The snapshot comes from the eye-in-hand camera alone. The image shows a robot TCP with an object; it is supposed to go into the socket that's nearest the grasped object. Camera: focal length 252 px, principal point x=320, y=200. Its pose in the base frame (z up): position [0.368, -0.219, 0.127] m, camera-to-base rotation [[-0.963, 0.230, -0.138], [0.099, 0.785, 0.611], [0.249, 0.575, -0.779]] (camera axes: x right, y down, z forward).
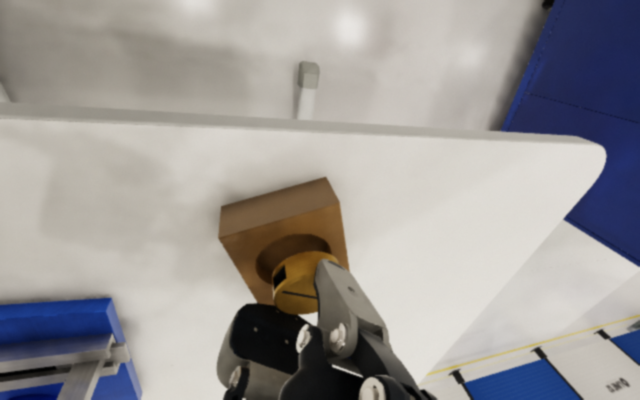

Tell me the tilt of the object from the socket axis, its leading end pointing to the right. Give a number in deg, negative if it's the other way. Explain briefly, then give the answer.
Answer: Leading end at x=306, y=272
10 mm back along its center line: x=309, y=287
If it were straight, that would be at x=309, y=286
The difference has a component of 0.8 px to the left
At about 1.8 px/mm, that's 0.8 / 1.8 = 0.4 mm
Its back end leans asin(0.4 / 10) = 2° that way, so its leading end points to the right
Final answer: 2
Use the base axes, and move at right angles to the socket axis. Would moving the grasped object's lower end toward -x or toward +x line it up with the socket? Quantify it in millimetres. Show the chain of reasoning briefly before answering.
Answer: Move to the right ≈ -5.1 mm, along [-1.00, 0.00, 0.00]
Move away from the viewer ≈ -3.5 mm, along [0.00, 1.00, 0.00]
x: -5.1 × -1.0 + -3.5 × 0.0 = 5.1 mm
Final answer: +x, 5.1 mm
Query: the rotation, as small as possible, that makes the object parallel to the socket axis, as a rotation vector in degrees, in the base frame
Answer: [3, -3, 0]
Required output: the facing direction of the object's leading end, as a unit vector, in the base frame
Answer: [-0.04, -0.06, -1.00]
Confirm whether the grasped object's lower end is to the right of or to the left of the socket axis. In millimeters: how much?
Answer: Right, 5.1 mm
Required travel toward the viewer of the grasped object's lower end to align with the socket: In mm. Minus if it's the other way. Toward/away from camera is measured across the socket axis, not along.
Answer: 3.5
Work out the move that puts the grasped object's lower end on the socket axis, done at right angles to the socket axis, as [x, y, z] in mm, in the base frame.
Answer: [5.1, -3.5, 0.0]
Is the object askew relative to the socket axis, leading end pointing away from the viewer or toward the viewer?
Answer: Toward
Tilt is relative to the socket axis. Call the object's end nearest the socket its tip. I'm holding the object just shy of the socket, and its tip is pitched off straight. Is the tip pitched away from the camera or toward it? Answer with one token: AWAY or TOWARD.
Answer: TOWARD
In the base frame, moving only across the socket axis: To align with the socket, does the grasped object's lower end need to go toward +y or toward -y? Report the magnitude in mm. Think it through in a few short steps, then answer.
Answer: Move to the right ≈ -5.1 mm, along [-1.00, 0.00, 0.00]
Move away from the viewer ≈ -3.5 mm, along [0.00, 1.00, 0.00]
y: -5.1 × 0.0 + -3.5 × 1.0 = -3.5 mm
Final answer: -y, 3.5 mm
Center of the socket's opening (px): x=294, y=262
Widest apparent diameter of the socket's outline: 78 px
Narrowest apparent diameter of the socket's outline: 50 px
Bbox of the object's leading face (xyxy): [271, 249, 338, 291]
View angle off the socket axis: 50°
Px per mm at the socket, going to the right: 1.7
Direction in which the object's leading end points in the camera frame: [-0.21, -0.63, 0.75]
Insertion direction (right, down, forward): [-0.25, -0.58, 0.78]
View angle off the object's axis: 56°
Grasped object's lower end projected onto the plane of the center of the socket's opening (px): x=304, y=263
